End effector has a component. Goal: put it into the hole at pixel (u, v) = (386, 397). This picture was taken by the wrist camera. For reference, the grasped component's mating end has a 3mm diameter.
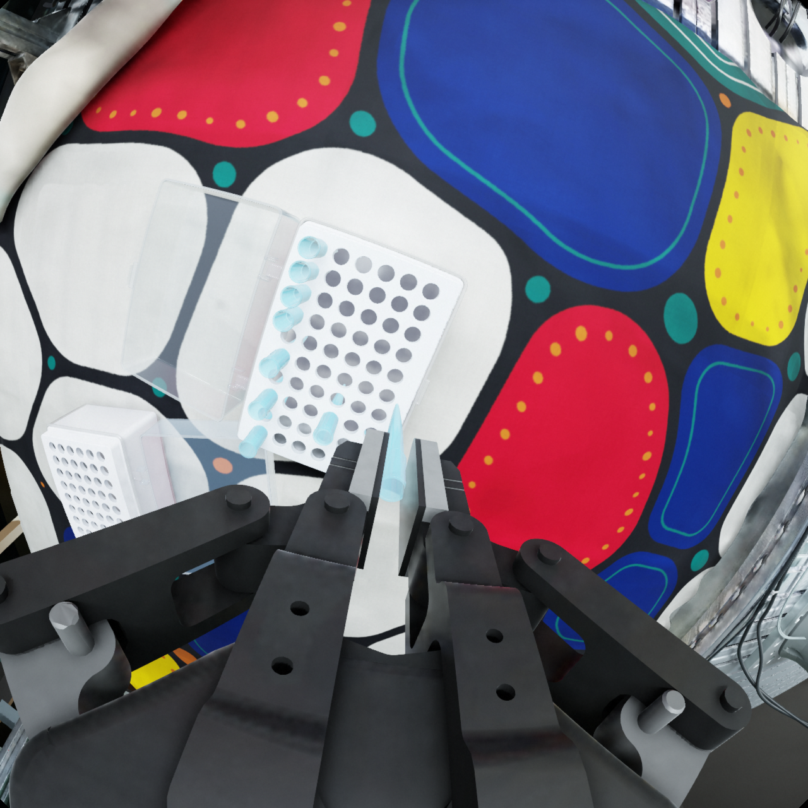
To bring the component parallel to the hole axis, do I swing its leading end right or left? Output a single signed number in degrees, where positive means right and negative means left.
-1
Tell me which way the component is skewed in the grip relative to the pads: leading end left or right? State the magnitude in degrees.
1 degree left
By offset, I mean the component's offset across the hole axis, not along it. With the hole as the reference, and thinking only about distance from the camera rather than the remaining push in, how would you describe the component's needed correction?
Closer to the camera
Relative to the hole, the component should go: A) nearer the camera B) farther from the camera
A
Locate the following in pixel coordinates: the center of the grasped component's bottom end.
[397, 405]
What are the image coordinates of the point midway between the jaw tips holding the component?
[394, 474]
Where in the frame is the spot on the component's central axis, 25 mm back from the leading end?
[395, 426]
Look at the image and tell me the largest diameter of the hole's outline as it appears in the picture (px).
16
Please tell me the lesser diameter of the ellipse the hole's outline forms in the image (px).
15
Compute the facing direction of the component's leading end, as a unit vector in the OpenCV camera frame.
[0.01, -0.35, 0.94]
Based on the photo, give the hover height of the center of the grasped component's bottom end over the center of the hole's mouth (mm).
4.1
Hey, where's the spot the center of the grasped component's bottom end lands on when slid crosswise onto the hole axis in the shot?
[386, 400]
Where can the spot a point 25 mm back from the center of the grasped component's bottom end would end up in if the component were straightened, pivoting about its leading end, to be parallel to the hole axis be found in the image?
[396, 427]
